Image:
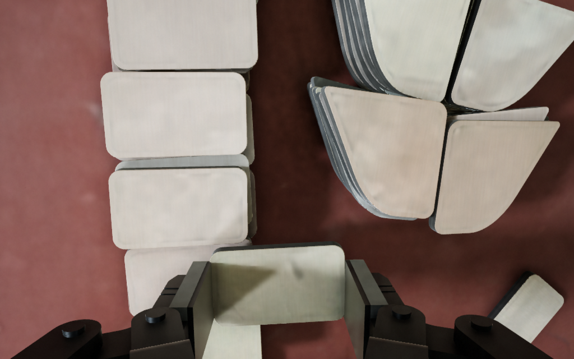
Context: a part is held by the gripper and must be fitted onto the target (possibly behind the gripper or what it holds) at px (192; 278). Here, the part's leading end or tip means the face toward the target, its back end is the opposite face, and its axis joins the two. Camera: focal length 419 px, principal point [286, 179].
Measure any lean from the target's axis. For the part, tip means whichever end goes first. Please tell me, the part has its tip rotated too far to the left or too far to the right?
Too far to the right.
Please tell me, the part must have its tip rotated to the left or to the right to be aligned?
To the left.
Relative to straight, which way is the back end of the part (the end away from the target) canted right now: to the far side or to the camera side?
Camera side
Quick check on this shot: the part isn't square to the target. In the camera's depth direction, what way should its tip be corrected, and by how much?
Toward the camera, 2.1°
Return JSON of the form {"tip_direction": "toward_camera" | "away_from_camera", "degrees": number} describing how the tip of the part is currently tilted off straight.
{"tip_direction": "away_from_camera", "degrees": 2.1}
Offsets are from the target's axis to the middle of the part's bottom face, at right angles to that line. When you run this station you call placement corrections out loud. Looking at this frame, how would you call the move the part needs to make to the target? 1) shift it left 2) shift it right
1
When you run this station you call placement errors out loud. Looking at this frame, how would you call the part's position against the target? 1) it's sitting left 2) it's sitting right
2
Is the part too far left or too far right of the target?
right
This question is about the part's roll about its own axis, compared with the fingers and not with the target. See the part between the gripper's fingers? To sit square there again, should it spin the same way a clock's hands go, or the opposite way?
It should spin the same way as a clock's hands, by 2.7°.
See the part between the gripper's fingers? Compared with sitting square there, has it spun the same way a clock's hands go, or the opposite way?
It has spun the opposite way to a clock's hands, by 2.7°.
